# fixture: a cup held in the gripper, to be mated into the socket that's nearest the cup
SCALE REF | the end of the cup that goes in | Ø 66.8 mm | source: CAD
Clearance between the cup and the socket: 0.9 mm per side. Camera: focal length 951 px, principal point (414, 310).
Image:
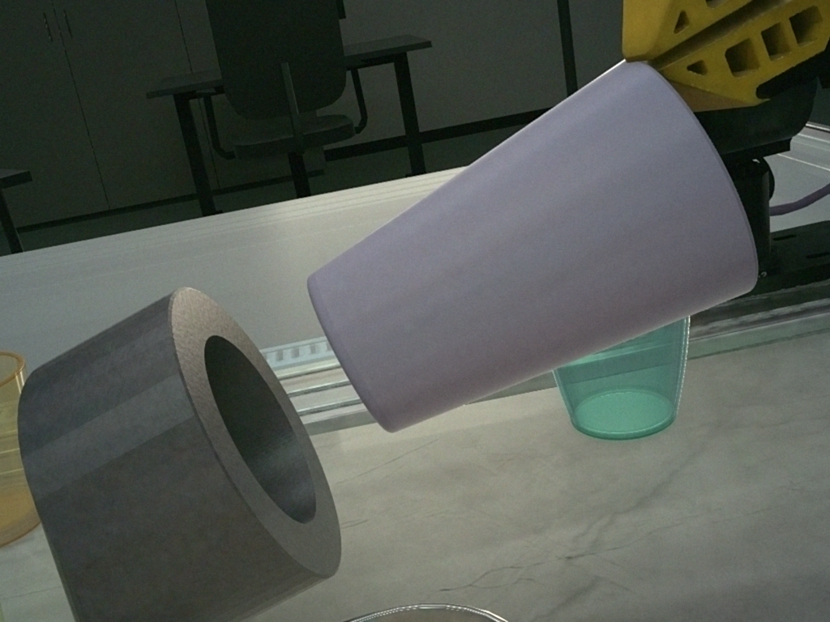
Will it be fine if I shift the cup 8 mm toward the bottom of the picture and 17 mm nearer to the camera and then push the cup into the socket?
Yes. It's already straight, so go ahead.
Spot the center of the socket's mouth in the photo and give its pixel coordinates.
(262, 427)
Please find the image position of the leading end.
(348, 355)
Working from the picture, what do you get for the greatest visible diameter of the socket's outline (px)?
211 px
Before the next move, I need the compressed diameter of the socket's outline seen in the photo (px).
59 px
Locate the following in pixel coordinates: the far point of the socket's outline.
(285, 414)
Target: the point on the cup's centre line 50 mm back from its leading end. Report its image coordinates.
(477, 286)
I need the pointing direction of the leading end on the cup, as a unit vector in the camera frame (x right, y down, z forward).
[-0.88, 0.47, 0.04]
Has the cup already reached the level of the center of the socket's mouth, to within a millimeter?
No
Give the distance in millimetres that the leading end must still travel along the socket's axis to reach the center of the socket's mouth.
33 mm
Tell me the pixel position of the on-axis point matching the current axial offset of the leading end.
(351, 379)
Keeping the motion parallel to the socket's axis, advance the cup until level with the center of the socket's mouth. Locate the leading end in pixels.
(264, 401)
